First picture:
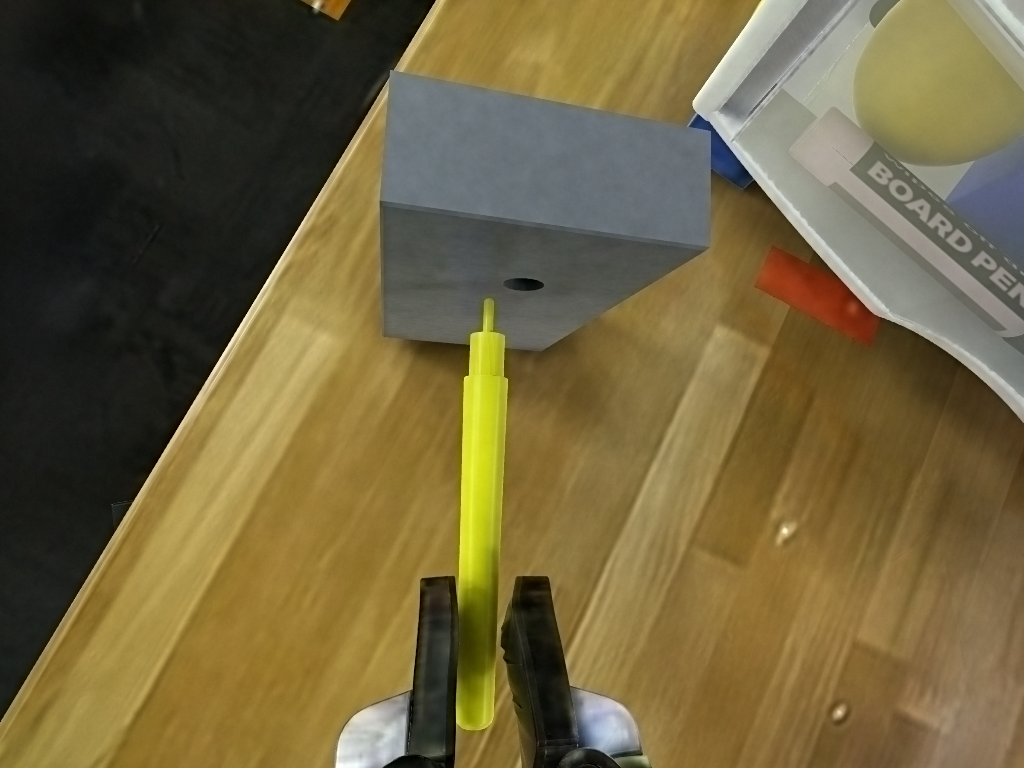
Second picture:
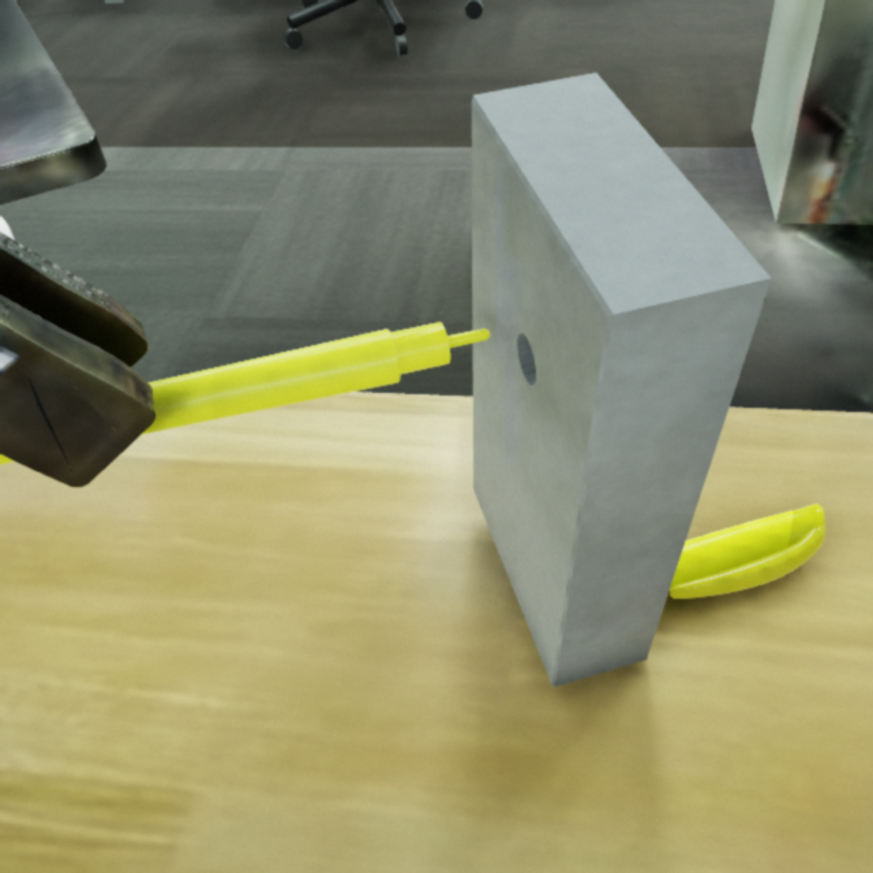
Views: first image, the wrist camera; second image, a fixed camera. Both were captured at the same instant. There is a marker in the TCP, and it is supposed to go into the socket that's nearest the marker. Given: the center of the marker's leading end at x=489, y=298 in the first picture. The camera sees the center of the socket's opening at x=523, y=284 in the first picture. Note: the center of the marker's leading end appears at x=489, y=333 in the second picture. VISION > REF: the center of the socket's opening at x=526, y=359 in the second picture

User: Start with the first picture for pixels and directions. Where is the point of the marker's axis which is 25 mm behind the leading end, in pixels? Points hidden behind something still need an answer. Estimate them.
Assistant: x=485, y=397

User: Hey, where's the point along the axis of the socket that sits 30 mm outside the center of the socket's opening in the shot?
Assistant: x=517, y=401

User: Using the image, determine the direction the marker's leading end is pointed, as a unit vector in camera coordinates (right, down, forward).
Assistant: [0.03, -0.99, 0.15]

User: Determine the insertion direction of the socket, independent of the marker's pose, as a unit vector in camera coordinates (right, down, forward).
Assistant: [0.05, -0.99, 0.12]

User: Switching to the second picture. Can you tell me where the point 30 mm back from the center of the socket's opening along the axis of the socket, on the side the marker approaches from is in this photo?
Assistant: x=378, y=394

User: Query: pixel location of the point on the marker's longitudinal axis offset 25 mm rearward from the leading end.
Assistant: x=369, y=358

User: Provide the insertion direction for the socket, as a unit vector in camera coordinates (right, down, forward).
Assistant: [0.96, -0.24, 0.16]

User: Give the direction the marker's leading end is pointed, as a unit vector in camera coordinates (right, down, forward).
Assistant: [0.96, -0.22, 0.19]

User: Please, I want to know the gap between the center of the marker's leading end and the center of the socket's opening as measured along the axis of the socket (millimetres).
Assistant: 5

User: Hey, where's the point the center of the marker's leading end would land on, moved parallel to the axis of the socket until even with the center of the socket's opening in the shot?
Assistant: x=511, y=328

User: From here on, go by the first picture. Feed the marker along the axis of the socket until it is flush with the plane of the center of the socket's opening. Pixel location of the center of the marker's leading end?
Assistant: x=490, y=280

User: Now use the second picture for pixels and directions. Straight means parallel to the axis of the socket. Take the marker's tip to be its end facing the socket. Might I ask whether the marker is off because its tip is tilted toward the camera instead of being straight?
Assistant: No

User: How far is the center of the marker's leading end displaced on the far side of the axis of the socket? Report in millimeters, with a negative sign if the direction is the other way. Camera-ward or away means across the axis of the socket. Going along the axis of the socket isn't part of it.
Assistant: 6

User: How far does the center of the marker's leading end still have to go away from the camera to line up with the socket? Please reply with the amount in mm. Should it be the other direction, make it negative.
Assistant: -6

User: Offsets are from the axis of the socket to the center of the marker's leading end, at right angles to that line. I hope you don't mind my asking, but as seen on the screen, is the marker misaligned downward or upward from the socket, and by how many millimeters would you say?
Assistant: Upward, 7 mm

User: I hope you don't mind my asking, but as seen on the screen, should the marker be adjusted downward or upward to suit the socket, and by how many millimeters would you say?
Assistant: Downward, 7 mm

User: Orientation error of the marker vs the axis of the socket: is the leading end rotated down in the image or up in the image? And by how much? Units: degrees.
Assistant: 1 degree down

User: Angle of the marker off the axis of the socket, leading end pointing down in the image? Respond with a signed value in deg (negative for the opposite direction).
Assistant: 1

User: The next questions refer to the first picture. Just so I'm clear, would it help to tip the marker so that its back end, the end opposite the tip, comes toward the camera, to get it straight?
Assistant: No

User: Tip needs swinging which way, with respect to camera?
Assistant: Toward the camera.
